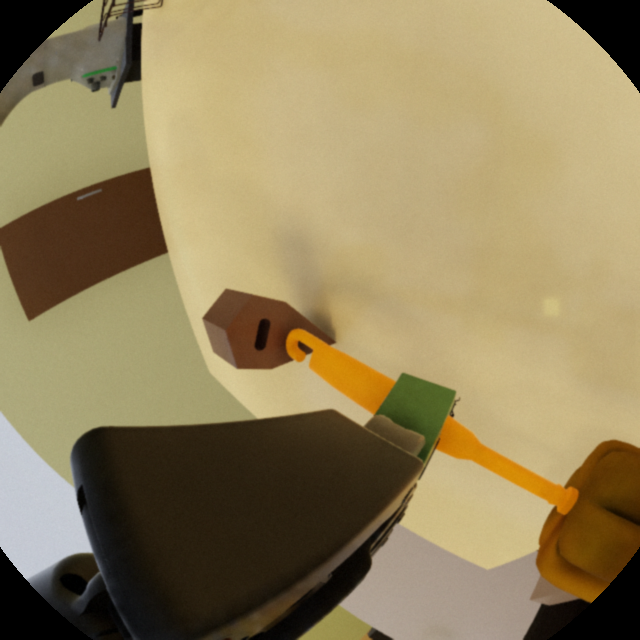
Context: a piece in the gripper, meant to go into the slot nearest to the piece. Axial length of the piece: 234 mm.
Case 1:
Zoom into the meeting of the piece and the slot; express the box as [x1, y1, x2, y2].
[220, 240, 400, 420]
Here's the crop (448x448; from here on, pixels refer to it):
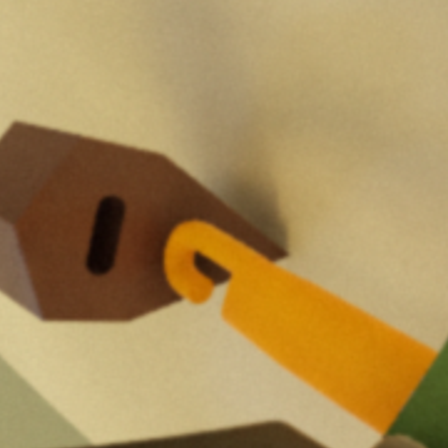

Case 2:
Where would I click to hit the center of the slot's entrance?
[105, 235]

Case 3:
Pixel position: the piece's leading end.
[172, 243]

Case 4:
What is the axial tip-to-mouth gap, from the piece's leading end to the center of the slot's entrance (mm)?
3

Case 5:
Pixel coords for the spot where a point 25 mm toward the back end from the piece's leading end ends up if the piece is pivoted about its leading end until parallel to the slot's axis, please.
[251, 273]

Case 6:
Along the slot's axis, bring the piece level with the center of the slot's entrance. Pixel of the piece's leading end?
[164, 240]

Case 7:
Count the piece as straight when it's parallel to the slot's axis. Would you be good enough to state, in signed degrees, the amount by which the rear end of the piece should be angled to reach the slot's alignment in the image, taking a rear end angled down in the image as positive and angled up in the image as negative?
-8°

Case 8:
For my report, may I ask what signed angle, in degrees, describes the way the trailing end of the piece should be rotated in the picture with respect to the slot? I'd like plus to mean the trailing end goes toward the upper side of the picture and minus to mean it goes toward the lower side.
+8°

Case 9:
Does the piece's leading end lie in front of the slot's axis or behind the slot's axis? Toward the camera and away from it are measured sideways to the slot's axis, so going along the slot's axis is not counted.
behind

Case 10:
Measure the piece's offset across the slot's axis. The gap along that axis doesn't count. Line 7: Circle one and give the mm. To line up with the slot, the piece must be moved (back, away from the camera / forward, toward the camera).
Forward, toward the camera, 16 mm

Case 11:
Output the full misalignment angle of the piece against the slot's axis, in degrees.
8
